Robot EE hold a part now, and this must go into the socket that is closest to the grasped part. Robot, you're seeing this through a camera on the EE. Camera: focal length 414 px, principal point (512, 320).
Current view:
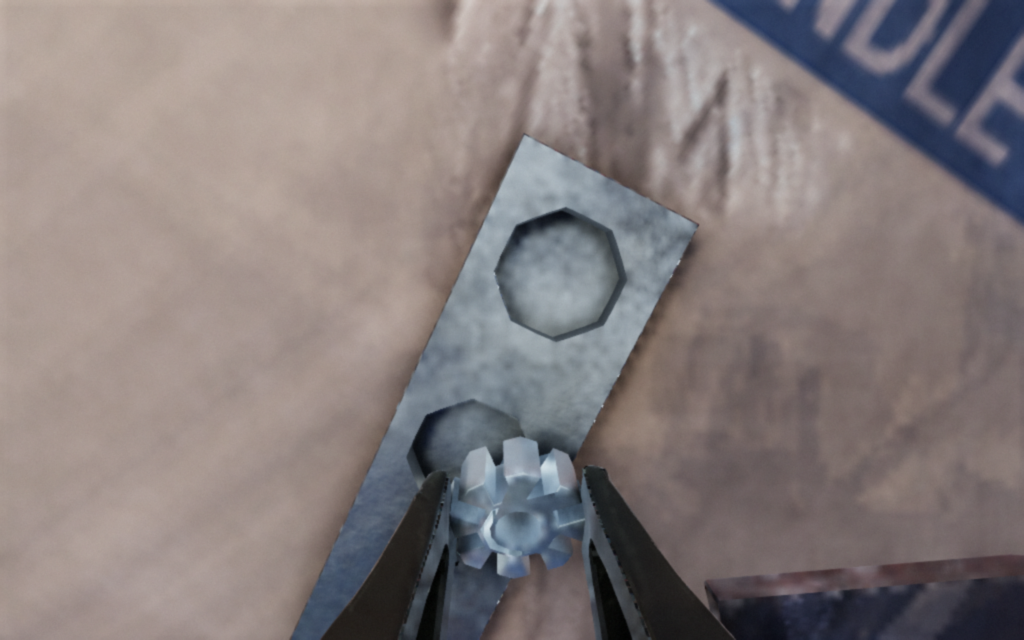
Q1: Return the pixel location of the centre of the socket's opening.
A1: (470, 459)
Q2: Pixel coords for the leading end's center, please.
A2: (515, 488)
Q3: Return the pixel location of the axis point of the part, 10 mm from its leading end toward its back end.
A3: (517, 522)
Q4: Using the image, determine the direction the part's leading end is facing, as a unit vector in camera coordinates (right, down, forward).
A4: [-0.03, -0.39, 0.92]
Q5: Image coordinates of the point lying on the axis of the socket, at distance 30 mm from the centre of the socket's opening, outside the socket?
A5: (459, 533)
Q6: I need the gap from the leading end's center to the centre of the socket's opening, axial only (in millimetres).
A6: 9.4
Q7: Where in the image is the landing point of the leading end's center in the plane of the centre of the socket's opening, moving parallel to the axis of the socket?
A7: (514, 469)
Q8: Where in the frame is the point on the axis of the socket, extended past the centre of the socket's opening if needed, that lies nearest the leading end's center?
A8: (467, 477)
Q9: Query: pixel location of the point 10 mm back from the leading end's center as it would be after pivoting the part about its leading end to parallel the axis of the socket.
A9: (517, 513)
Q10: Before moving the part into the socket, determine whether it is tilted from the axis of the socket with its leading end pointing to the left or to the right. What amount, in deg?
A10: 1° left
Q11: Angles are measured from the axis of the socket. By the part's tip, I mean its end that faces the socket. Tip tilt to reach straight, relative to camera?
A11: 14° away from the camera.
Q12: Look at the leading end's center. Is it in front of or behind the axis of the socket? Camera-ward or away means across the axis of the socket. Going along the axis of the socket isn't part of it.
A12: behind
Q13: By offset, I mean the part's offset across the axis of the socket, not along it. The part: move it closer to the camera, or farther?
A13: Closer
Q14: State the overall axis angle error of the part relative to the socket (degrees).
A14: 15
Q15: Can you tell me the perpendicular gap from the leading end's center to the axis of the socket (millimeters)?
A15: 12.3
